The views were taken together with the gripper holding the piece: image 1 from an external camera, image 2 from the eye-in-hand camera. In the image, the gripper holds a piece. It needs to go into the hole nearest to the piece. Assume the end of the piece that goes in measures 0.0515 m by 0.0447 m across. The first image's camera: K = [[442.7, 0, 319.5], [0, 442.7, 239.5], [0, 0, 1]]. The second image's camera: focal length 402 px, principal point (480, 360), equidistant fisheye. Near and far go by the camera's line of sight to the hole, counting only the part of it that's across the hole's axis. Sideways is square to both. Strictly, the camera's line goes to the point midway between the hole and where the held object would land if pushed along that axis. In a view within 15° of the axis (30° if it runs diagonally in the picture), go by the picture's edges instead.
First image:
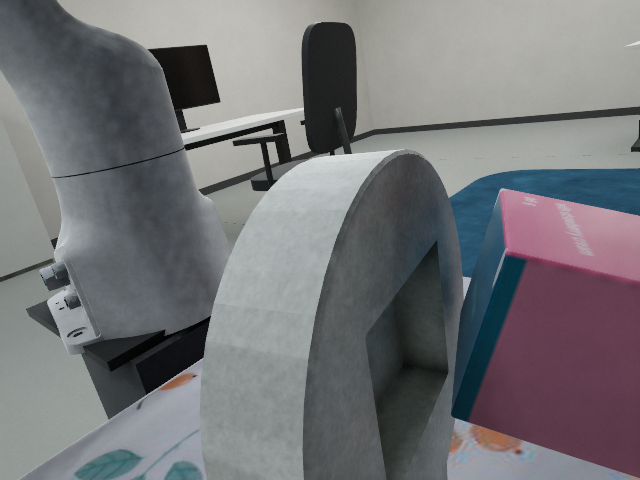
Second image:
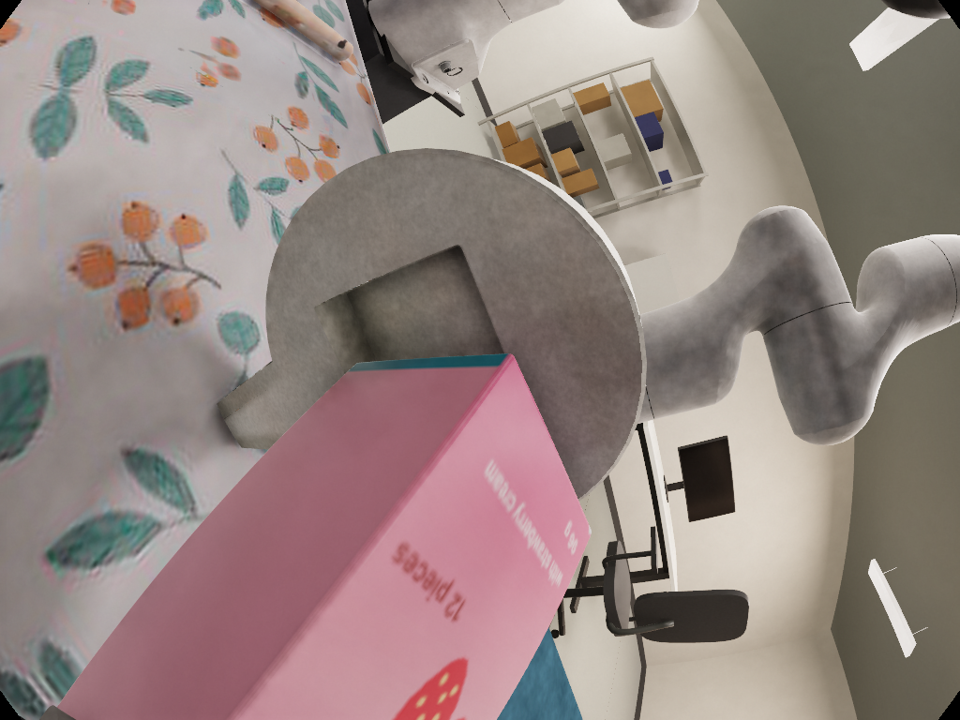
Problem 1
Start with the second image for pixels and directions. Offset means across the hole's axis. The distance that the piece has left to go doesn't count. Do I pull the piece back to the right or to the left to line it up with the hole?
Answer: left
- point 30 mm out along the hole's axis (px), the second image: (356, 441)
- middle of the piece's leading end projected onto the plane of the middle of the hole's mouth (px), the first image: (429, 285)
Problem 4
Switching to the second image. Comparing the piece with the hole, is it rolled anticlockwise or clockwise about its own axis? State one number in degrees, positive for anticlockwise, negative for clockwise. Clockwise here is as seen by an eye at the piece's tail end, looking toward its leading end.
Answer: -2
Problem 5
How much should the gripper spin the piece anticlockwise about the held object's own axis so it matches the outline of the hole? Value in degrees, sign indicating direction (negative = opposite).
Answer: 2
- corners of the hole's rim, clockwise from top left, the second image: (313, 307), (460, 241), (541, 448), (395, 468)
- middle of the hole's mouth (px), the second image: (420, 375)
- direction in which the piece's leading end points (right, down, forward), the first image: [-0.94, -0.24, 0.25]
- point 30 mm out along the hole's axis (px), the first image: (543, 378)
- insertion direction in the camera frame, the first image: [-0.86, -0.02, 0.51]
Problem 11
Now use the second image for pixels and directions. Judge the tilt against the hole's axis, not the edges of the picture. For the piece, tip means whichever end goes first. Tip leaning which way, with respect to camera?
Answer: Toward the camera.
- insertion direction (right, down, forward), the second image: [0.30, -0.40, 0.87]
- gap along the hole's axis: 12.8 mm
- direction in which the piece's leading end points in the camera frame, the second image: [0.49, -0.59, 0.64]
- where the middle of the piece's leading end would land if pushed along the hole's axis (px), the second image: (490, 418)
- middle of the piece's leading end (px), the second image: (475, 448)
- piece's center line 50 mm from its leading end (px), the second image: (336, 638)
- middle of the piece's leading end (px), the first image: (476, 289)
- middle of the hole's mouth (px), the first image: (416, 358)
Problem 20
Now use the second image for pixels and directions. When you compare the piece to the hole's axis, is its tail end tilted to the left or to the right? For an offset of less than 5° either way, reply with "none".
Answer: none
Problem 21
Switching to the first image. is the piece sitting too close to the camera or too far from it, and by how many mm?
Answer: too far from the camera, 6.2 mm
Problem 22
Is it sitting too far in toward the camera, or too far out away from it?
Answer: Too far out away from it
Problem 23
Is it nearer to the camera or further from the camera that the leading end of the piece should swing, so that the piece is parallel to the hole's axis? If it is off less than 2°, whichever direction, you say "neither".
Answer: further
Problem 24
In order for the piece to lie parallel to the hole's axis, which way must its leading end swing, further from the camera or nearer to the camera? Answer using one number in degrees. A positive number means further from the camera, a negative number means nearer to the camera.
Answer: 18
